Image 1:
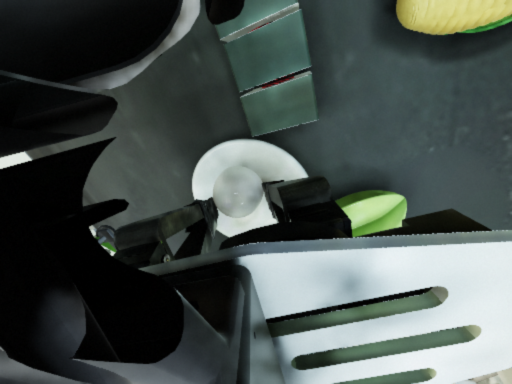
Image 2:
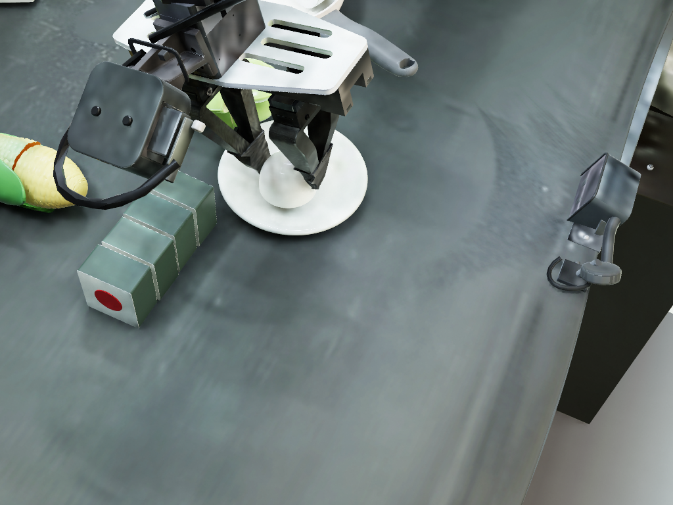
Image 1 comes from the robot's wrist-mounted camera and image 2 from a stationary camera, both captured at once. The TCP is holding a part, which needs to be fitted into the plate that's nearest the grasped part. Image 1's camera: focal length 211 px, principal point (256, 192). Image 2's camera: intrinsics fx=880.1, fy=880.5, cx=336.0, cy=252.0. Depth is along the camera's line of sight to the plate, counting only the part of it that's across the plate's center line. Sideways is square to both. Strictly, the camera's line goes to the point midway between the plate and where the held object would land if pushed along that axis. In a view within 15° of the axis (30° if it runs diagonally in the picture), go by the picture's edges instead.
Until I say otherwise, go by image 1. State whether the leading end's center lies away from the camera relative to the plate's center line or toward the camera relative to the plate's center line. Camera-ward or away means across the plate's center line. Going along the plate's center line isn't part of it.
Toward
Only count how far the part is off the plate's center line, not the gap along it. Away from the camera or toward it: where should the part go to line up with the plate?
Away from it
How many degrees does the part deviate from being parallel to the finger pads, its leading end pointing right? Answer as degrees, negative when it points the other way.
12
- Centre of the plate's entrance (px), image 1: (249, 200)
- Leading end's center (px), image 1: (240, 187)
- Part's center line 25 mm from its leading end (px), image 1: (231, 205)
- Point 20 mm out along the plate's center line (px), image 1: (242, 214)
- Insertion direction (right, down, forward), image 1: [0.19, -0.51, 0.84]
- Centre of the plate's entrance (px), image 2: (293, 173)
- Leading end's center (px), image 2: (288, 186)
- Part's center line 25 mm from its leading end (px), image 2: (287, 160)
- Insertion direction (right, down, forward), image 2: [-0.06, 0.58, 0.81]
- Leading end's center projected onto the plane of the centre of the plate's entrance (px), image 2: (288, 188)
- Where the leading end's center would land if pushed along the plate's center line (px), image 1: (240, 186)
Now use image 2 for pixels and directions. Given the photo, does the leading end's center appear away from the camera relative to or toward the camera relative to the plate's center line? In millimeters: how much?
Toward, 12.9 mm
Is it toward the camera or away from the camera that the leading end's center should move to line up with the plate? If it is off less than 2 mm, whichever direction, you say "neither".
Away
